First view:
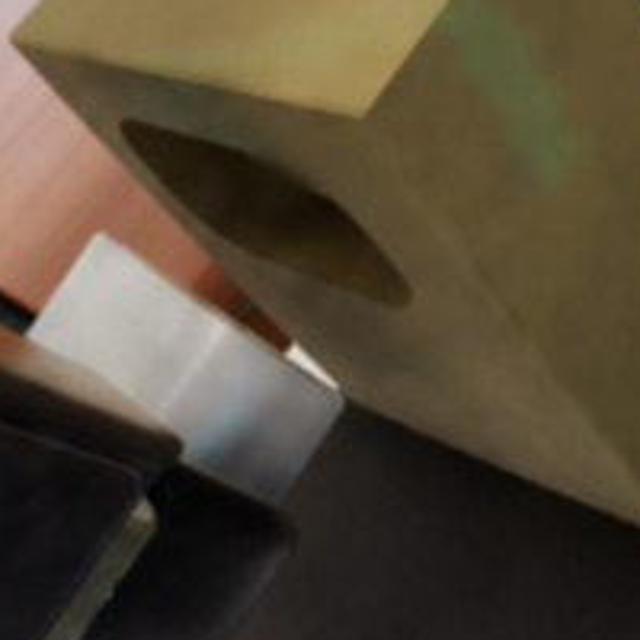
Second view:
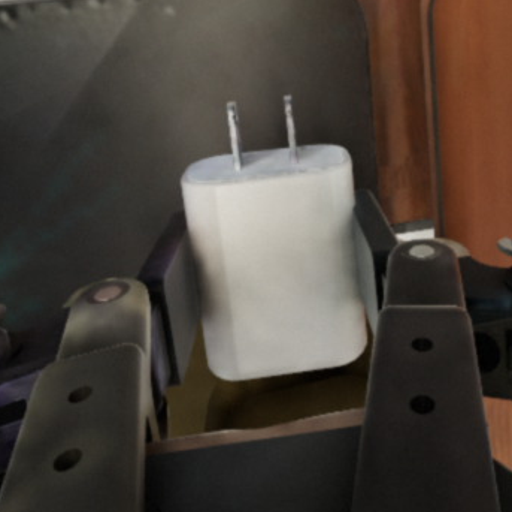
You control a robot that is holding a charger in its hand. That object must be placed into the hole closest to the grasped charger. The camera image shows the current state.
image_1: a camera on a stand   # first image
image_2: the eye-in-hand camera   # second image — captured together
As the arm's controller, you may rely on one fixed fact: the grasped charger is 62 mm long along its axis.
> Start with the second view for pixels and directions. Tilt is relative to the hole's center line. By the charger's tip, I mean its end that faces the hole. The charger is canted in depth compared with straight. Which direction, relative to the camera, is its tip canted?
Toward the camera

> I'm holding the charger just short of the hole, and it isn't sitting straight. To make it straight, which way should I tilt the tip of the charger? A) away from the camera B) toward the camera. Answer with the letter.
A

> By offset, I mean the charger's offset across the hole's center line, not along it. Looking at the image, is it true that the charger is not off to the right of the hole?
No

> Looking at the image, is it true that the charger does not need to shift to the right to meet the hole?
Yes

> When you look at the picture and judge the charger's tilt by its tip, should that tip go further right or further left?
The tip should go further right.

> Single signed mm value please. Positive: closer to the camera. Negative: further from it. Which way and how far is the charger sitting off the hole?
-5.2

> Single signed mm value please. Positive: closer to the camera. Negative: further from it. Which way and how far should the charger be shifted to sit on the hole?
5.2
